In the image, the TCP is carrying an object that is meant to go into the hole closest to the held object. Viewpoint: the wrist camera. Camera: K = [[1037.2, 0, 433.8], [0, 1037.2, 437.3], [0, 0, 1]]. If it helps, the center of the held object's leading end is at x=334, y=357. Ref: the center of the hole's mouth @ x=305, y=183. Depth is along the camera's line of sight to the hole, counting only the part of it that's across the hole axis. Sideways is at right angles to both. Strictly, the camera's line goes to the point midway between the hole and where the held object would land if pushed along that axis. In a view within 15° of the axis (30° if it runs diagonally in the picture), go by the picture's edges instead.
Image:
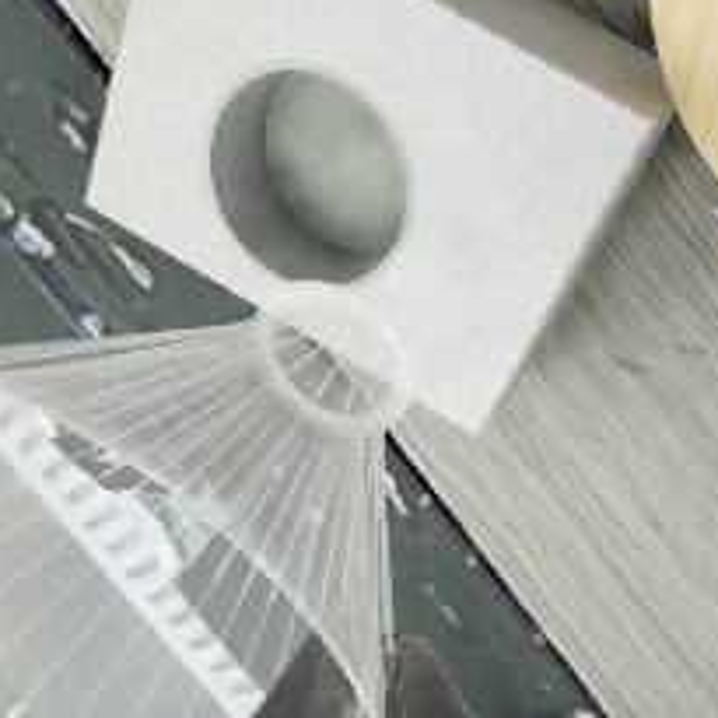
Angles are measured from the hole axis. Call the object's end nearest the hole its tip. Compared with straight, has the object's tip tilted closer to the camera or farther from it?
Closer to the camera.

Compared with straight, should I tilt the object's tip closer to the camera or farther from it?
Farther from the camera.

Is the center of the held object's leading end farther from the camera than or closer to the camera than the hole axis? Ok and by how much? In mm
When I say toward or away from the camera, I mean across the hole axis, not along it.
1.3 mm closer

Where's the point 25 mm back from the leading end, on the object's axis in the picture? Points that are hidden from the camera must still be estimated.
x=270, y=433

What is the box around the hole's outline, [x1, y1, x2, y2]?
[209, 70, 406, 286]

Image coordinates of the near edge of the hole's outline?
x=382, y=120

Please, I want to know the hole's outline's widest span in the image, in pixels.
227

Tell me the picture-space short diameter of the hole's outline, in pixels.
185

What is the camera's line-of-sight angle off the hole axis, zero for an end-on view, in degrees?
32

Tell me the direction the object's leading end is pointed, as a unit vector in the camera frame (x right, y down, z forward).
[0.37, -0.58, 0.73]

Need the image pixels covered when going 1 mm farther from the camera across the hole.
4.1

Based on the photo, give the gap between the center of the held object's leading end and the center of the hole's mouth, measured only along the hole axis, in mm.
30.5

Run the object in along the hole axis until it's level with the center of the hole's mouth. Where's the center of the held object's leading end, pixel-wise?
x=396, y=300

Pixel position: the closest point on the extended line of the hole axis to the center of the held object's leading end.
x=229, y=227

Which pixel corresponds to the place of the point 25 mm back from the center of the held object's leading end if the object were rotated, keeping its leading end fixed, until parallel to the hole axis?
x=271, y=416

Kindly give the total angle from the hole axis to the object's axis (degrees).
8
